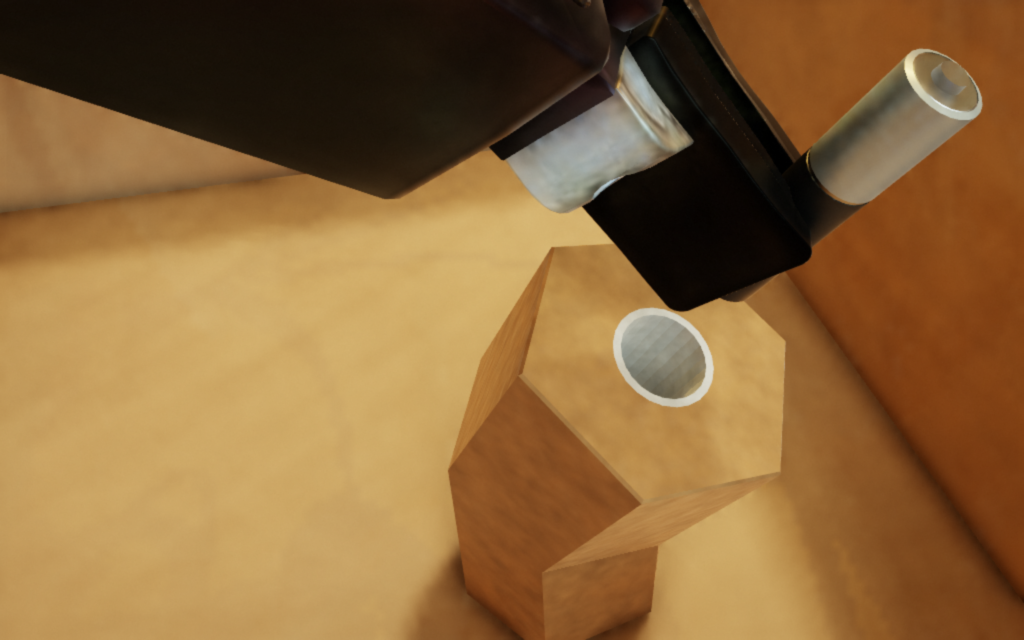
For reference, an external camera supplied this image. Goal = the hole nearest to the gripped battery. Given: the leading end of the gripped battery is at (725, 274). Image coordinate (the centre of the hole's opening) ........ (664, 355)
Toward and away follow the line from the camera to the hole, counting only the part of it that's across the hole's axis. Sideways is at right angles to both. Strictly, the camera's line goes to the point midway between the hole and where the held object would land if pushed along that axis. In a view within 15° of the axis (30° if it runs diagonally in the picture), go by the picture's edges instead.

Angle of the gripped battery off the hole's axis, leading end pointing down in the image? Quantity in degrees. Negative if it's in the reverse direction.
-3
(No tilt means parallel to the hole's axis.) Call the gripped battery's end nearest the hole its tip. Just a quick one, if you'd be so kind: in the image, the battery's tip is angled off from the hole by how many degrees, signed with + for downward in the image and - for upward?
-3°
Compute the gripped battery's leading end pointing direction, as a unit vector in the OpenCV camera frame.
[-0.36, 0.46, 0.82]
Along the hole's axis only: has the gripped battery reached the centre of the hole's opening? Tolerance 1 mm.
No
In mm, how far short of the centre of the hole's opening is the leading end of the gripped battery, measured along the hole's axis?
17.7 mm
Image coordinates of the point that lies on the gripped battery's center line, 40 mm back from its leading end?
(926, 97)
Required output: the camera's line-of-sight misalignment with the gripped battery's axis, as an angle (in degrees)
48°
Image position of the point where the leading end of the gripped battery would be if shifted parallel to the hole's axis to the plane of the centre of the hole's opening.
(670, 329)
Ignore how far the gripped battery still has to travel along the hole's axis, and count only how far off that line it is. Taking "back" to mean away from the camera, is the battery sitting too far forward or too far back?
too far back
